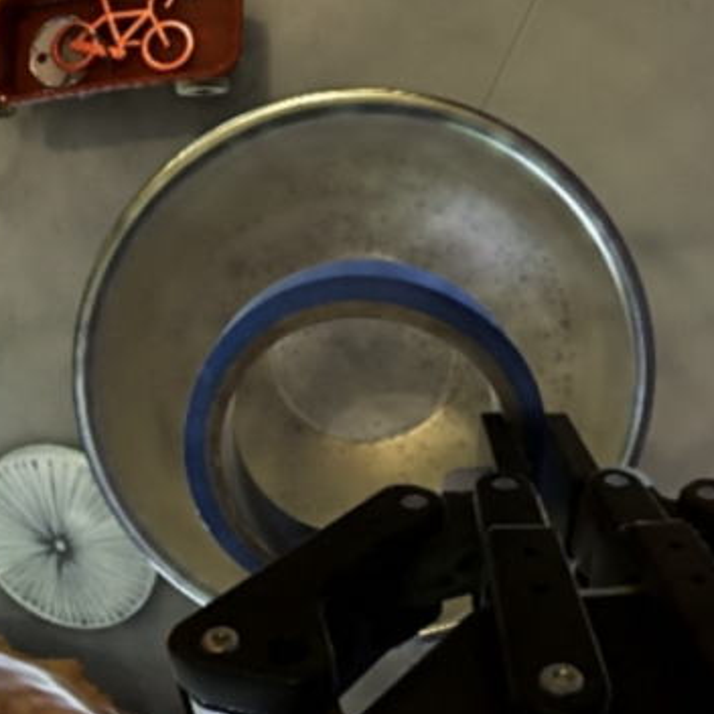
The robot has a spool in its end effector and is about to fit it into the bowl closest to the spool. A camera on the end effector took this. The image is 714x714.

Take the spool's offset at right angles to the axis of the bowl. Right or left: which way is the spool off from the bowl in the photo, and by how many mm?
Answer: Left, 1.7 mm
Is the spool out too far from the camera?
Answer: No
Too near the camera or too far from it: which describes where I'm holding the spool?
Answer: Too near the camera.
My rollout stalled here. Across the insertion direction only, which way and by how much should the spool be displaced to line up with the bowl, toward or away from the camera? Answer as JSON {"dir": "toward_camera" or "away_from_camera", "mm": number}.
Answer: {"dir": "away_from_camera", "mm": 1.7}
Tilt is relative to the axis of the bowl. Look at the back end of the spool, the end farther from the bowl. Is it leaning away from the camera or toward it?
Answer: Away
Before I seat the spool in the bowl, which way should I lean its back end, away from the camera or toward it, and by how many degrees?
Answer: Toward the camera, by 3 degrees.
